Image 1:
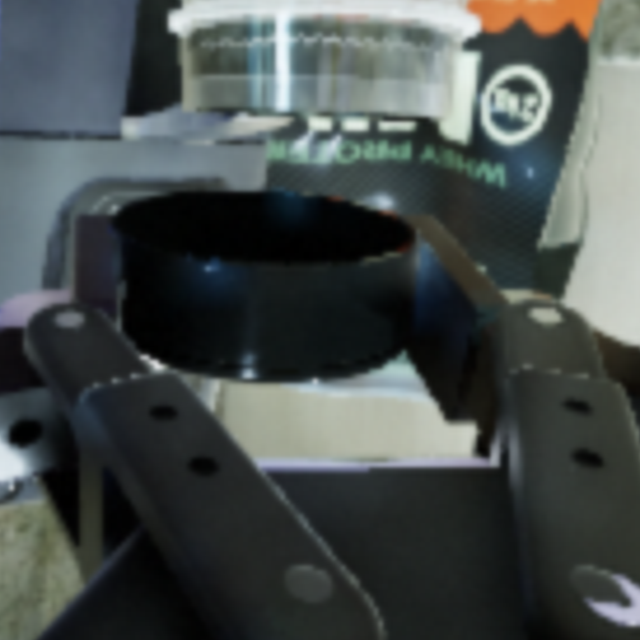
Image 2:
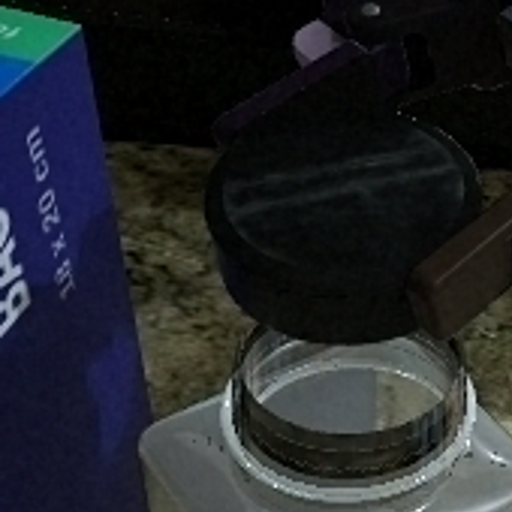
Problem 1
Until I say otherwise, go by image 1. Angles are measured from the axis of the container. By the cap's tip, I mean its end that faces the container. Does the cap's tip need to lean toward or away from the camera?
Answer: It needs to lean away from the camera.
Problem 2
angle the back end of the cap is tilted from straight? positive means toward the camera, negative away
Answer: -10°
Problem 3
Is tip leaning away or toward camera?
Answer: toward
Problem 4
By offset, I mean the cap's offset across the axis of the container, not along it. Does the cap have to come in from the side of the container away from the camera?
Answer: No
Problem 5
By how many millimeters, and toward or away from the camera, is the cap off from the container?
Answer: 11.2 mm toward the camera.
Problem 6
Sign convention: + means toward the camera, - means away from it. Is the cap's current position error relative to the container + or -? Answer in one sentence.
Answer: The error is +.
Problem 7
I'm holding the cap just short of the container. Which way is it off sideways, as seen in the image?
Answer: Left.
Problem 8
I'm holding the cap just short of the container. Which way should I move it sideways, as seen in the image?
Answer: Right.
